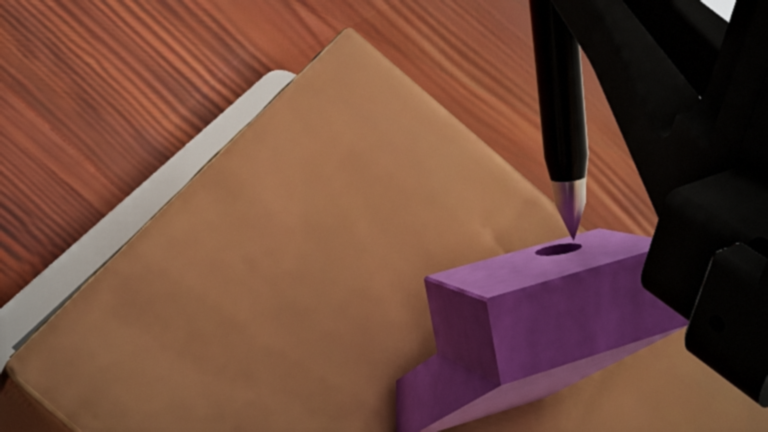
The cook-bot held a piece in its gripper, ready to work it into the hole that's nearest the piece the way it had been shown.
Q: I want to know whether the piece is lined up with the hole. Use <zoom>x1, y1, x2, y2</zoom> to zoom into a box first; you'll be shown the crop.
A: <zoom>470, 140, 640, 310</zoom>
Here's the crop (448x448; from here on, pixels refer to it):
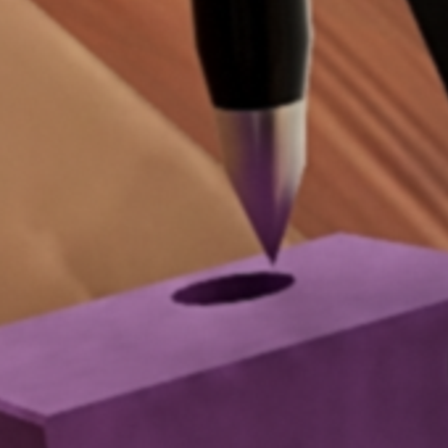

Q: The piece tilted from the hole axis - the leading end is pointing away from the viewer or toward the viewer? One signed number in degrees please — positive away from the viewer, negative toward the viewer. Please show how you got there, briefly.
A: If it were straight, the piece would be seen about 77° from end-on
It's seen about 72° from end-on
Its back end leans 77 - 72 = 5° toward the viewer, so its leading end points away from the viewer
Answer: +5

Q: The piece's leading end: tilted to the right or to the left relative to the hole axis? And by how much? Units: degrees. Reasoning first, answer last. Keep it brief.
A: Leading end at [273, 267]
10 mm back along its center line: [263, 155]
If it were straight, that would be at [255, 154]
The difference has a component of 7.4 px to the right
At about 11.92 px/mm, that's 7.4 / 11.92 = 0.6 mm
Its back end leans asin(0.6 / 10) = 3° that way, so its leading end points to the left
Answer: 3° left

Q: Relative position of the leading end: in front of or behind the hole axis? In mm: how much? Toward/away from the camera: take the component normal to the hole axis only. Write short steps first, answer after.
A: Leading end at [273, 267], hole at [233, 288]
Gap along the axis ≈ 1.6 mm
Pushed straight in, it lands at [276, 284]
Its miss has a component of 2.5 px toward the viewer
Scale that way ≈ 2.58 px/mm
Offset = 2.5 / 2.58 = 1.0 mm
Answer: 1.0 mm in front

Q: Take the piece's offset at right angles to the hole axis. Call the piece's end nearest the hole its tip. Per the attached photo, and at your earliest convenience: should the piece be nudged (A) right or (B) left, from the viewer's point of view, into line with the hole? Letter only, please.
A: B

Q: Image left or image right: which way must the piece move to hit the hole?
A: Image left

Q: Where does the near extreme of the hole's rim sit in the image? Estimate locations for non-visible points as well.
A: [234, 302]
